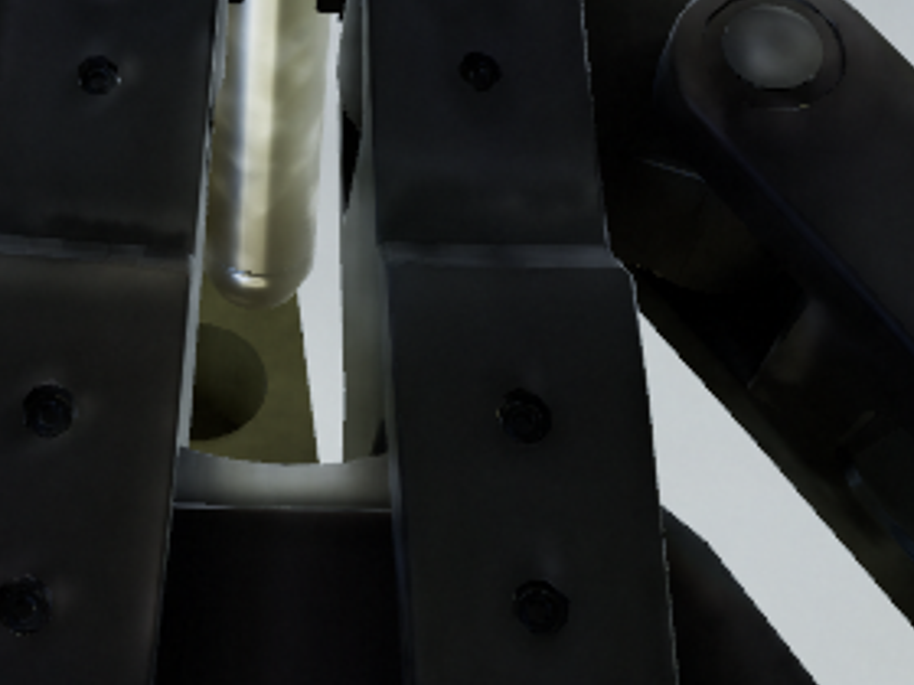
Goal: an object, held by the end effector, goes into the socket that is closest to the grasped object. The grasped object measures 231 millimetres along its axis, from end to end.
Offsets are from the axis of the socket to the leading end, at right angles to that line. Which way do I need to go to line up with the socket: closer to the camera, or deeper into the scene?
Deeper into the scene.
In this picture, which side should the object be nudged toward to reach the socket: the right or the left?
It should be nudged toward the left.
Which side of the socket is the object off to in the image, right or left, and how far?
Right, 6 mm
